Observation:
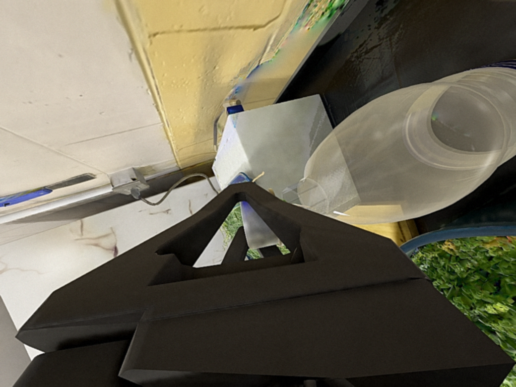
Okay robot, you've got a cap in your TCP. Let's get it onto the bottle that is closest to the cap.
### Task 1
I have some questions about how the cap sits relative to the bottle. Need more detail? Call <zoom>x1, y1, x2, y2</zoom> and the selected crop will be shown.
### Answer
<zoom>230, 170, 330, 270</zoom>
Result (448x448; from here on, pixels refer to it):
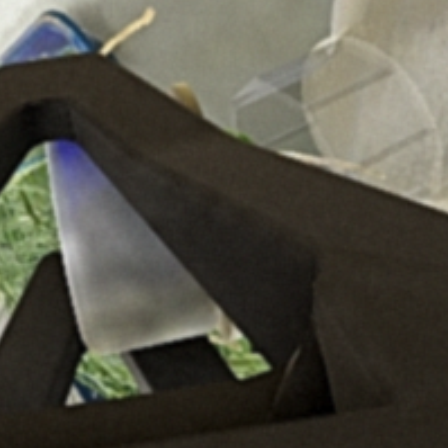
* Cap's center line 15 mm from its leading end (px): (92, 231)
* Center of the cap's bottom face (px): (207, 208)
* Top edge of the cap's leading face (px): (180, 85)
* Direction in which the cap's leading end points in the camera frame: [0.98, -0.19, 0.06]
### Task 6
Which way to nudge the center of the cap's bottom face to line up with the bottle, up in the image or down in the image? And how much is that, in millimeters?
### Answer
Up, 0.2 mm
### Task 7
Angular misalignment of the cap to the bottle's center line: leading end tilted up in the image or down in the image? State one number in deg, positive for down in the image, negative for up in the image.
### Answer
15
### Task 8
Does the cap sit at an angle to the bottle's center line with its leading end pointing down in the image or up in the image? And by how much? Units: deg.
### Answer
Down, 15°
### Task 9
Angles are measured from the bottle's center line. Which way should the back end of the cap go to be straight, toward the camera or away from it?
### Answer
Toward the camera, by 14°.
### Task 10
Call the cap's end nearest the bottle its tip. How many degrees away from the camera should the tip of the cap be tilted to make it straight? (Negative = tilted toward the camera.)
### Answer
14°
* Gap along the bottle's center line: 12.7 mm
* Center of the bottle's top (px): (284, 167)
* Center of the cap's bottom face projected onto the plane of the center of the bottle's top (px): (286, 168)
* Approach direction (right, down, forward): [0.86, -0.37, 0.35]
